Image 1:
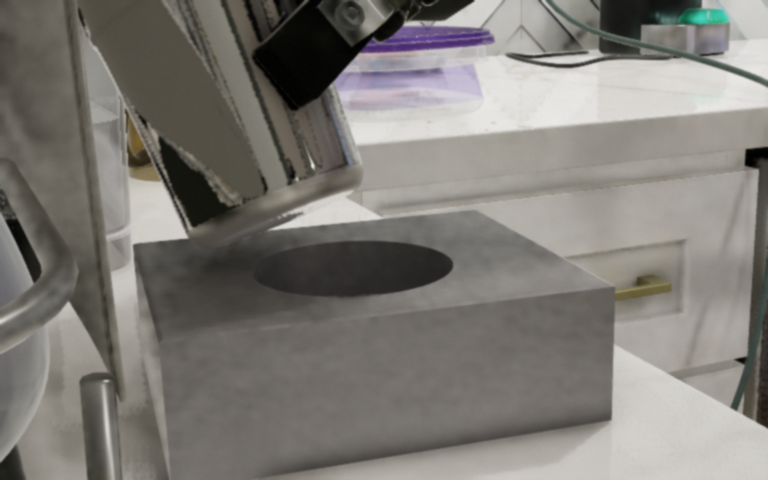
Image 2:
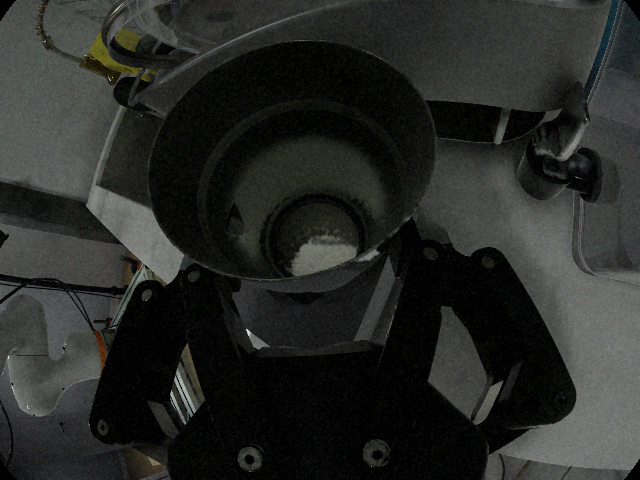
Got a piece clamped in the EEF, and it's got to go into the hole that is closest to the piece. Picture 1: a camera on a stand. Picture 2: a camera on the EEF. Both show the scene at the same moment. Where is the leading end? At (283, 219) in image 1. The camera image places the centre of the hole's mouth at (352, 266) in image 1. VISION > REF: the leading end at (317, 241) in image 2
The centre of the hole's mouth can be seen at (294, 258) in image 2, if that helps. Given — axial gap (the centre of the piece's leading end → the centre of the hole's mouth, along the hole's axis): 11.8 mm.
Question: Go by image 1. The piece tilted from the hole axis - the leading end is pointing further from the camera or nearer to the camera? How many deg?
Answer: Nearer, 16°
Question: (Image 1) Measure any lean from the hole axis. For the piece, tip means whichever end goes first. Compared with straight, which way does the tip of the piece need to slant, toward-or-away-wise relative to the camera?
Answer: Away from the camera
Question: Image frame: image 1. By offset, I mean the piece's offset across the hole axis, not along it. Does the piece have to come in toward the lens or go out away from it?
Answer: in
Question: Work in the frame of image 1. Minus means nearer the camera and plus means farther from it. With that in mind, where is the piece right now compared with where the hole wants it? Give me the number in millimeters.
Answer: +14.6 mm
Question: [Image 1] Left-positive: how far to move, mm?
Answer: -20.2 mm
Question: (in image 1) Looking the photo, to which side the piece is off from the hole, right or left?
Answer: Left
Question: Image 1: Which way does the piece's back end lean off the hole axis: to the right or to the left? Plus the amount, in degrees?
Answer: Left, 19°
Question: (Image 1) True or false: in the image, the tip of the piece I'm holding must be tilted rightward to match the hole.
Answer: False
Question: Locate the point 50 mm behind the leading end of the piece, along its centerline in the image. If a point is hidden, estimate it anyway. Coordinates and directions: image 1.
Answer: (222, 68)
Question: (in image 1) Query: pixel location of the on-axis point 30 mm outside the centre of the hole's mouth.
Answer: (348, 166)
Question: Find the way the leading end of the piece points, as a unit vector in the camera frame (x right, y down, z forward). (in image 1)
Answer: [0.37, 0.93, -0.01]
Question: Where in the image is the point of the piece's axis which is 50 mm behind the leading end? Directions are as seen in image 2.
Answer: (305, 205)
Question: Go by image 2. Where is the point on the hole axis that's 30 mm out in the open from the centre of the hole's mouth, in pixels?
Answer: (262, 254)
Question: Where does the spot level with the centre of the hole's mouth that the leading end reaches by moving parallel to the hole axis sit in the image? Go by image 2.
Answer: (327, 243)
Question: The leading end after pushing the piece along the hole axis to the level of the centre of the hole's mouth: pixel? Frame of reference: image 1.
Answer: (285, 256)
